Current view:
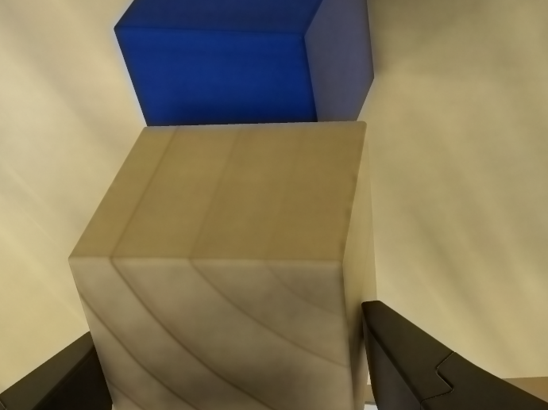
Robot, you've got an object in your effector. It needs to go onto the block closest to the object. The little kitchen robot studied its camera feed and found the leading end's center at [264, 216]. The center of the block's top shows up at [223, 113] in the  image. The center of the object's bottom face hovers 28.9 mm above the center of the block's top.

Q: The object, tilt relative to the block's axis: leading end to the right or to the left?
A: Left
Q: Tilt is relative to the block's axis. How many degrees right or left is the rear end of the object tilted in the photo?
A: 3° right.
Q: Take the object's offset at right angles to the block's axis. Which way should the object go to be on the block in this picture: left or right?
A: left
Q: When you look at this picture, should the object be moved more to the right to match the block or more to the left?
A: left
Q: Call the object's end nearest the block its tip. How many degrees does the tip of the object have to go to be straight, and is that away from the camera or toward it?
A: 15°, toward the camera
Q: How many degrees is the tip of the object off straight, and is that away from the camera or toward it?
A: 15°, away from the camera
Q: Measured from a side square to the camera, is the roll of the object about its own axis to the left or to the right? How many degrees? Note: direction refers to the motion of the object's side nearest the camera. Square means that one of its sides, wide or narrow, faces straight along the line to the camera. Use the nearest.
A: 21° left
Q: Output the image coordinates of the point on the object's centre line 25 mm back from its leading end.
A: [244, 281]
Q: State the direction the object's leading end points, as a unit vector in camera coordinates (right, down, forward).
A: [0.23, -0.60, 0.77]
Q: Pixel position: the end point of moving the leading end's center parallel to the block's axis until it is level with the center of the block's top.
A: [301, 136]
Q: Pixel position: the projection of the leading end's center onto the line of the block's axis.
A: [181, 189]
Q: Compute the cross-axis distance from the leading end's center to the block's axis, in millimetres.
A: 22
